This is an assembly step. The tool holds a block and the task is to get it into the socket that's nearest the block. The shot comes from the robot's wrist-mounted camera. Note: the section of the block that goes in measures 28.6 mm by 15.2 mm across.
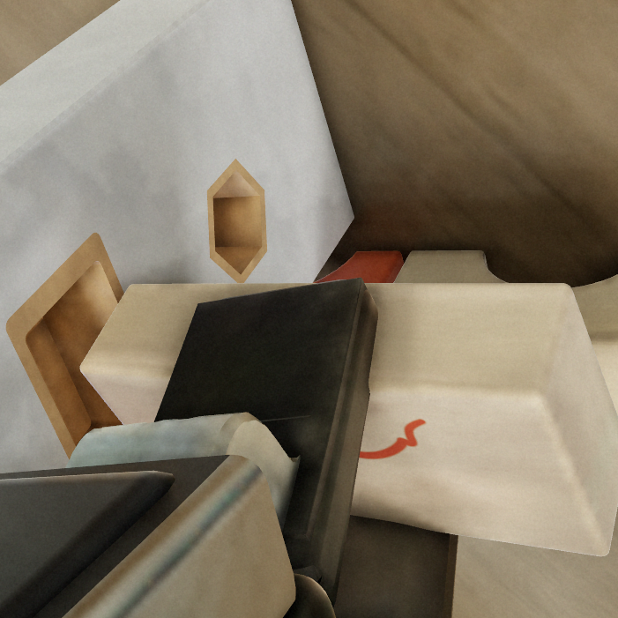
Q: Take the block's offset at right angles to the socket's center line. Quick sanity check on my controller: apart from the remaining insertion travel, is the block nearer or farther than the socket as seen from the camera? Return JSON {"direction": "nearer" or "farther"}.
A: {"direction": "farther"}
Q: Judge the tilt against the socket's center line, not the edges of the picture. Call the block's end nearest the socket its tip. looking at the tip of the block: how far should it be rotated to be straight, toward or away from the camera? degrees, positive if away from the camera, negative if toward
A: -4°
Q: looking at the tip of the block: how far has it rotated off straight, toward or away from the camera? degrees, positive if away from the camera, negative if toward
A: +4°
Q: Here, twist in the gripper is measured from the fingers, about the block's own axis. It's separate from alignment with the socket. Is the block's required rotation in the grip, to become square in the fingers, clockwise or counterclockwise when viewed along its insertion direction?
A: Clockwise
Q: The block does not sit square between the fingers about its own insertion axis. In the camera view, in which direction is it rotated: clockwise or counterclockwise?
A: Counterclockwise
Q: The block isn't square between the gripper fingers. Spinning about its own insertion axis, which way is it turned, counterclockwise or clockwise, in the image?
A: counterclockwise
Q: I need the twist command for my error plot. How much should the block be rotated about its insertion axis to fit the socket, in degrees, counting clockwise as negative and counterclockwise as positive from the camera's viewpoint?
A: -12°
